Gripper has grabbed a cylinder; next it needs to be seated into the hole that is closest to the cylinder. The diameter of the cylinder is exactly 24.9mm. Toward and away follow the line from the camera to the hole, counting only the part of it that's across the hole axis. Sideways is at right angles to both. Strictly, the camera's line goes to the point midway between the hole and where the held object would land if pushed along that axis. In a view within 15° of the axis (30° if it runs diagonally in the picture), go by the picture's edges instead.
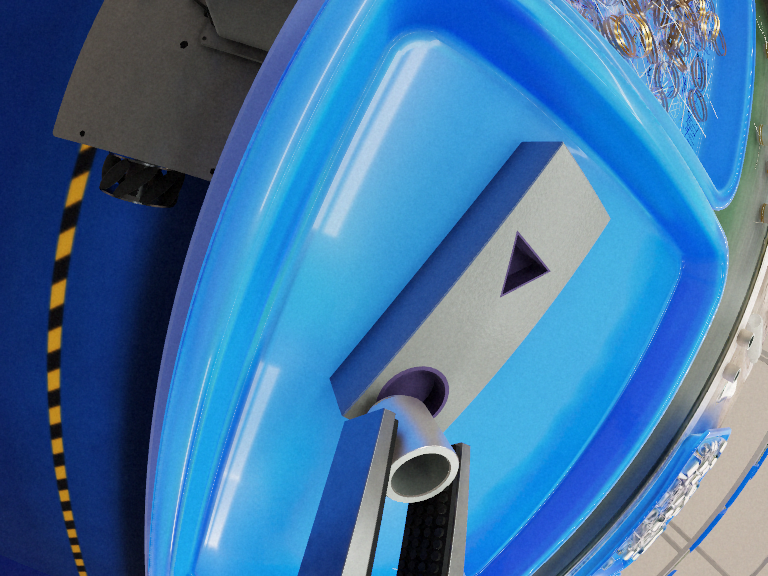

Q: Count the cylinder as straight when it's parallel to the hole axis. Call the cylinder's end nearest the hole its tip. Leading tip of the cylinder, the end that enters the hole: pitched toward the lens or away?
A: Away
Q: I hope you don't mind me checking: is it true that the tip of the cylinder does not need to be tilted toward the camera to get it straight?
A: No
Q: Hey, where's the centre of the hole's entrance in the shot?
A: (413, 400)
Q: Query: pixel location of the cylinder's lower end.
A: (393, 418)
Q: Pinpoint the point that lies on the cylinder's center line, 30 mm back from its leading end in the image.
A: (420, 474)
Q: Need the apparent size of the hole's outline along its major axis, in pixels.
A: 70 px
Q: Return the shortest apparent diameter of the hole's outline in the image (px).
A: 51 px
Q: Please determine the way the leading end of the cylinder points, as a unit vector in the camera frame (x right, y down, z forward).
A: [-0.25, -0.29, 0.92]
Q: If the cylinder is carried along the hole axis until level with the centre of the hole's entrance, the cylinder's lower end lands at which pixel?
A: (390, 412)
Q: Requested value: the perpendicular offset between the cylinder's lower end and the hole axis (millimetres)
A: 9.9 mm
